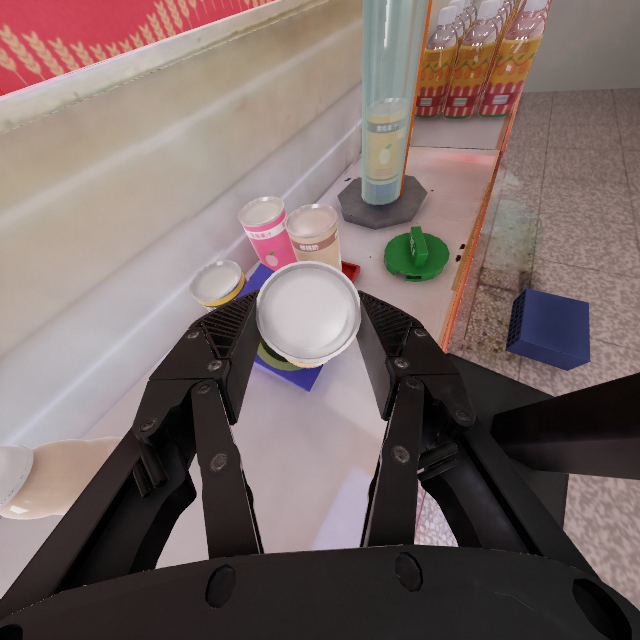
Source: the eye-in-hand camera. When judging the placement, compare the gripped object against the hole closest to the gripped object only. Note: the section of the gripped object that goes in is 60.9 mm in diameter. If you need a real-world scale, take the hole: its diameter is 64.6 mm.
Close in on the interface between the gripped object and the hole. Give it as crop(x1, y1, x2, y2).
crop(190, 210, 380, 400)
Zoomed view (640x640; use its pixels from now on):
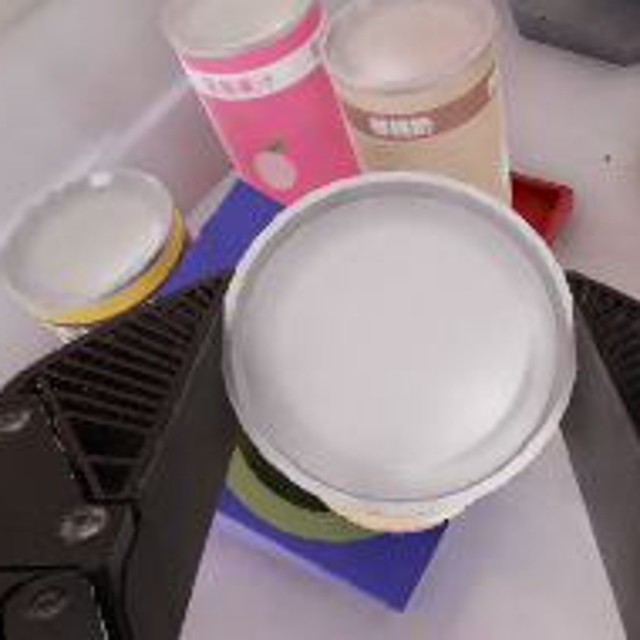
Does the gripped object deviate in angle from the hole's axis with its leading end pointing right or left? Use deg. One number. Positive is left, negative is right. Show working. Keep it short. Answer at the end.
Leading end at (399,426)
50 mm back along its center line: (400,388)
If it were straight, that would be at (435,405)
The difference has a component of 34.4 px left
At about 4.3 px/mm, that's 34.4 / 4.3 = 8.0 mm
Its back end leans asin(8.0 / 50) = 9° that way, so its leading end points right
Answer: -9
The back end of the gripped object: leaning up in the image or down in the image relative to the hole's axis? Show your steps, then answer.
Leading end at (399,426)
50 mm back along its center line: (400,388)
If it were straight, that would be at (435,405)
The difference has a component of 16.3 px up in the image
At about 4.33 px/mm, that's 16.3 / 4.33 = 3.8 mm
Its back end leans asin(3.8 / 50) = 4° that way, so its leading end points down in the image
Answer: up
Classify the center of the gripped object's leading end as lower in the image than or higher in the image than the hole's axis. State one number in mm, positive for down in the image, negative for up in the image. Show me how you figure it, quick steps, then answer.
Leading end at (399,426), hole at (342,404)
Gap along the axis ≈ 5.9 mm
Pushed straight in, it lands at (396,428)
Its miss has a component of 23.3 px down in the image
Scale that way ≈ 3.31 px/mm
Offset = 23.3 / 3.31 = 7.0 mm
Answer: 7.0
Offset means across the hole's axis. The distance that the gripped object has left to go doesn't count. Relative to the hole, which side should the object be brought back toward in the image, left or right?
Left
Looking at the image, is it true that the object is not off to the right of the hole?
No
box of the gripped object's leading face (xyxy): [295, 328, 502, 532]
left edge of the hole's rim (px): (229,401)
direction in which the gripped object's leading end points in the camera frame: [-0.05, 0.25, 0.97]
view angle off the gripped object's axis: 10°
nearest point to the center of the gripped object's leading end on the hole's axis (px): (343,401)
